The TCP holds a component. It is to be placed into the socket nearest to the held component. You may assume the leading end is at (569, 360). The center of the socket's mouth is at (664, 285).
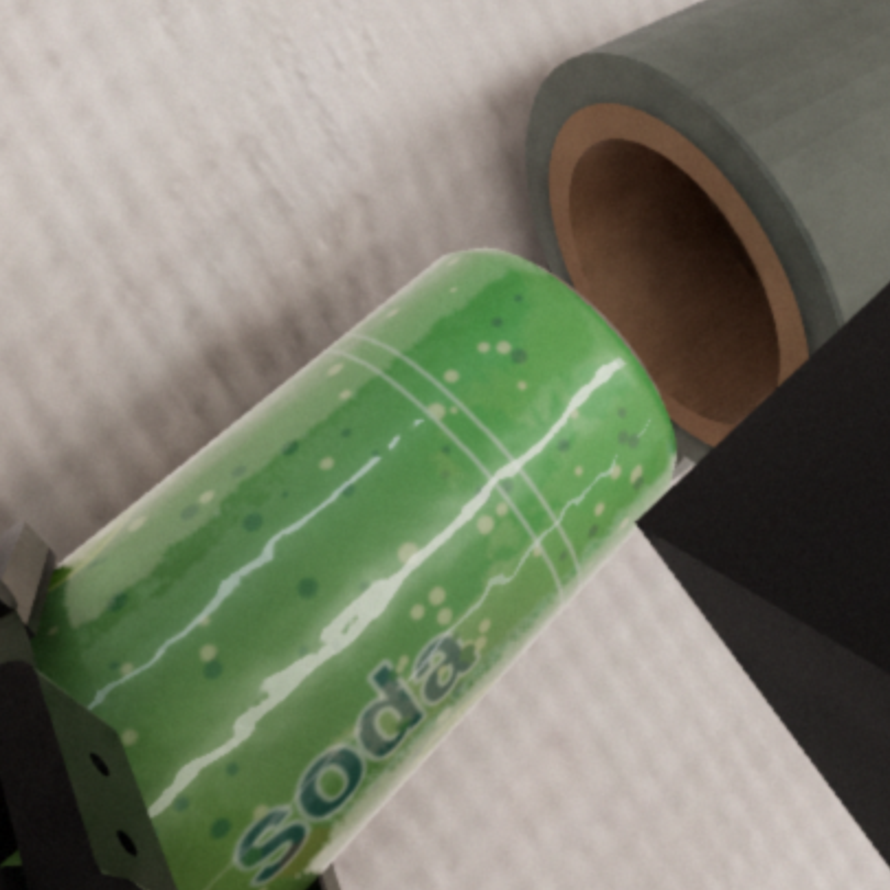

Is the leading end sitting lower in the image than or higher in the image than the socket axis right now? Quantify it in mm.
Lower, 3.0 mm
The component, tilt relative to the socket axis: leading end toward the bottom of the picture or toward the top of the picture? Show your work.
Leading end at (569, 360)
50 mm back along its center line: (349, 565)
If it were straight, that would be at (312, 513)
The difference has a component of 64.0 px toward the bottom of the picture
At about 6.54 px/mm, that's 64.0 / 6.54 = 9.8 mm
Its tail end leans asin(9.8 / 50) = 11° that way, so its leading end points toward the top of the picture
So: Up
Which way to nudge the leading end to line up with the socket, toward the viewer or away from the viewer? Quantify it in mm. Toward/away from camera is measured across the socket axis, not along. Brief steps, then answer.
Leading end at (569, 360), socket at (664, 285)
Gap along the axis ≈ 27.3 mm
Pushed straight in, it lands at (685, 291)
Its miss has a component of 14.4 px toward the viewer
Scale that way ≈ 2.61 px/mm
Offset = 14.4 / 2.61 = 5.5 mm
So: Away, 5.5 mm
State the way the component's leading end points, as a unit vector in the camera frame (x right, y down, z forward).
[0.67, -0.58, 0.47]
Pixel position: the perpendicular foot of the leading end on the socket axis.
(550, 351)
